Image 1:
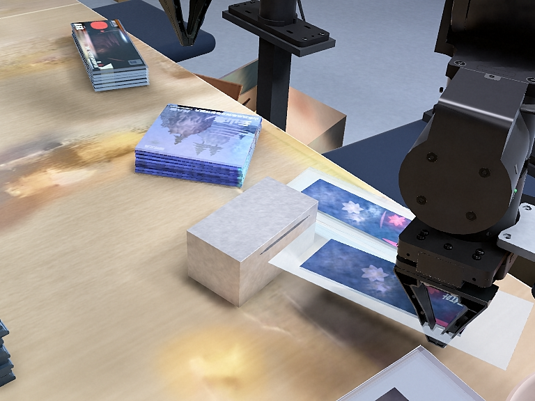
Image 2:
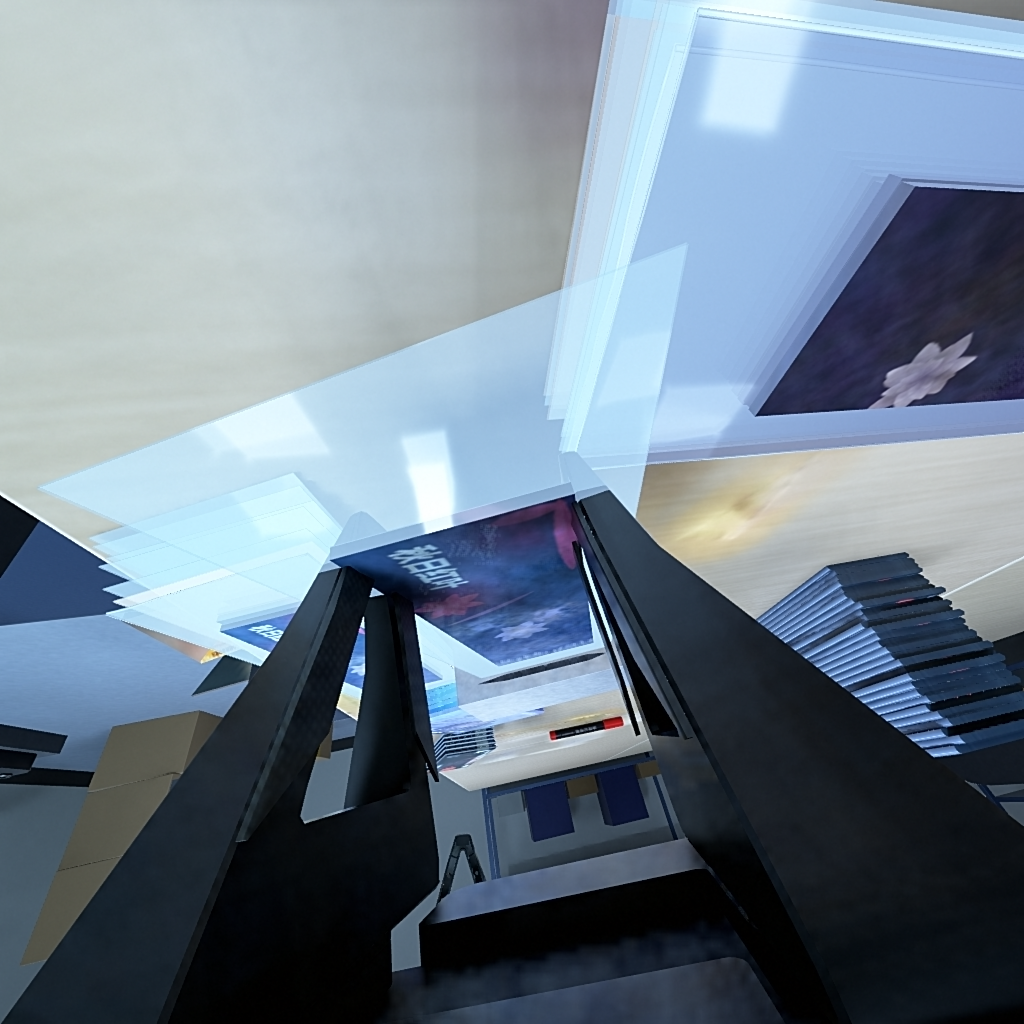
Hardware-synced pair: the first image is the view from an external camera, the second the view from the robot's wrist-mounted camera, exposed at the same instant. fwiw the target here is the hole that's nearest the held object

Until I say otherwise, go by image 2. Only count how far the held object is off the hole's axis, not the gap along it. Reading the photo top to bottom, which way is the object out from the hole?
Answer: Toward the top

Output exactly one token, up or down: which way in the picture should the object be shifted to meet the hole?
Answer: down

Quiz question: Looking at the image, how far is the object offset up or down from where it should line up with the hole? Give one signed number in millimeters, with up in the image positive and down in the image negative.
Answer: +1.1 mm

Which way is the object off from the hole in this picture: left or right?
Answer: right

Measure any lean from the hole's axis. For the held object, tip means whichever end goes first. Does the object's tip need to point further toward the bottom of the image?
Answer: Yes

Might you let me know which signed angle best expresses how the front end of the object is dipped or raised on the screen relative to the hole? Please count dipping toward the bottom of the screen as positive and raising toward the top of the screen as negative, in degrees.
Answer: -6°

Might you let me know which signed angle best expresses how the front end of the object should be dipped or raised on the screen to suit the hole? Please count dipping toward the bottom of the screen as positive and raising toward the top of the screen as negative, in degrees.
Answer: +6°
